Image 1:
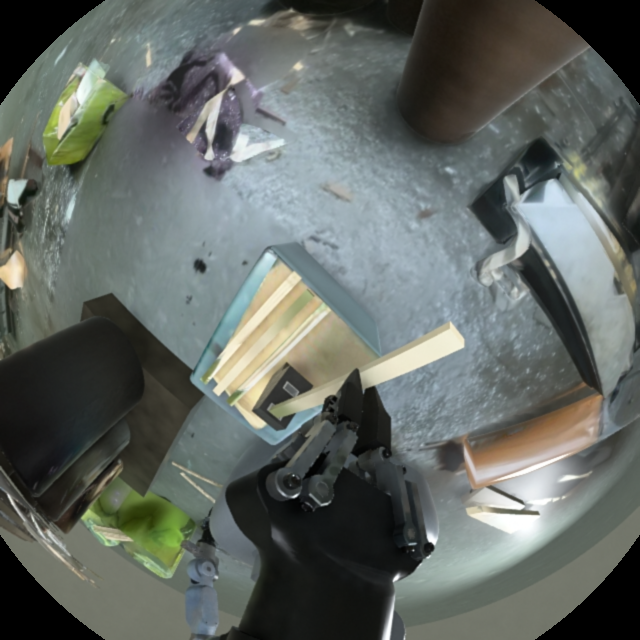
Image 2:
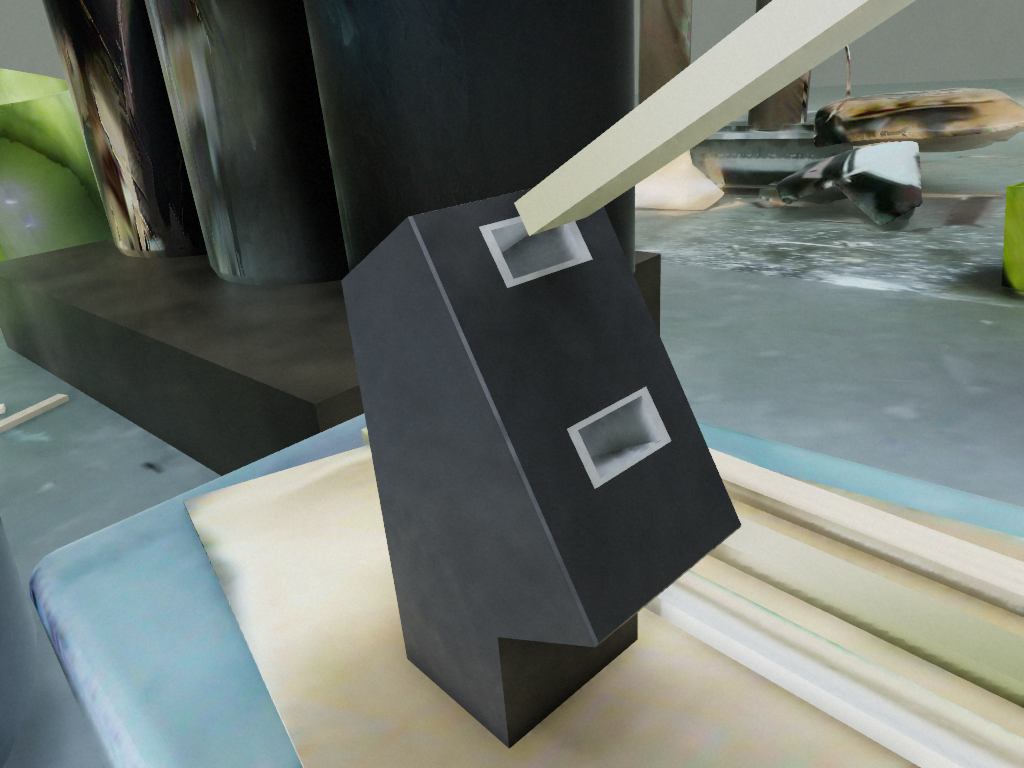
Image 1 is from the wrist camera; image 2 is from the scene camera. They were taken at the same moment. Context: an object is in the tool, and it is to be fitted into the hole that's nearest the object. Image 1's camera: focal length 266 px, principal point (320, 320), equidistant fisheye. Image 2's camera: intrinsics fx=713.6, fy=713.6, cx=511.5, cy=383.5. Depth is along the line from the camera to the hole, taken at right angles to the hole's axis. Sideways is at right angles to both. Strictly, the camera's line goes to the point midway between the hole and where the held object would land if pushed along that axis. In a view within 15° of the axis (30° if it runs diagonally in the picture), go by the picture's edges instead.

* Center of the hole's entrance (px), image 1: (276, 411)
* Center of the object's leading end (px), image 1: (274, 412)
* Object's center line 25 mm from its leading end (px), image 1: (282, 409)
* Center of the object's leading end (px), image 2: (550, 211)
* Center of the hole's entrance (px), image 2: (538, 243)
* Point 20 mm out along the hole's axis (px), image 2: (613, 193)
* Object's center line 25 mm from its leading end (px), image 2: (652, 138)
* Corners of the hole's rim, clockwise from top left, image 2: (490, 230), (562, 210), (582, 256), (512, 279)
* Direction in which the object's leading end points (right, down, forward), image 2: [-0.55, 0.23, 0.80]
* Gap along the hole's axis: 3.8 mm
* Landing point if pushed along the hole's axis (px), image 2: (538, 220)
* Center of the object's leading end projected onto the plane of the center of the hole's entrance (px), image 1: (272, 413)

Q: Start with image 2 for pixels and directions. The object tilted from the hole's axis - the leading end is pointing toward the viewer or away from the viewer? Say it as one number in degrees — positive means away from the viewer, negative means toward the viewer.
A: -0.3

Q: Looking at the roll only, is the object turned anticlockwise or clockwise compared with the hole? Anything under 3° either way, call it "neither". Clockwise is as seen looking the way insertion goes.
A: neither

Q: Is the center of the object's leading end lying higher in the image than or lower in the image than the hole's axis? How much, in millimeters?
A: 3.5 mm higher

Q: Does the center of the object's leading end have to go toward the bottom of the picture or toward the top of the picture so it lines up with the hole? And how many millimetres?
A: 3.5 mm down

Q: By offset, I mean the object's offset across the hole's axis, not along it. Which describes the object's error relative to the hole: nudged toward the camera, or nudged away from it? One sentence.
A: It's nudged away from the camera.

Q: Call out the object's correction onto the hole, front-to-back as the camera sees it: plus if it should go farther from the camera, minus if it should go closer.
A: -3.0 mm

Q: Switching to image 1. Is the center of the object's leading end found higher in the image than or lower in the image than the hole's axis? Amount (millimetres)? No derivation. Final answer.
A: 0.4 mm lower
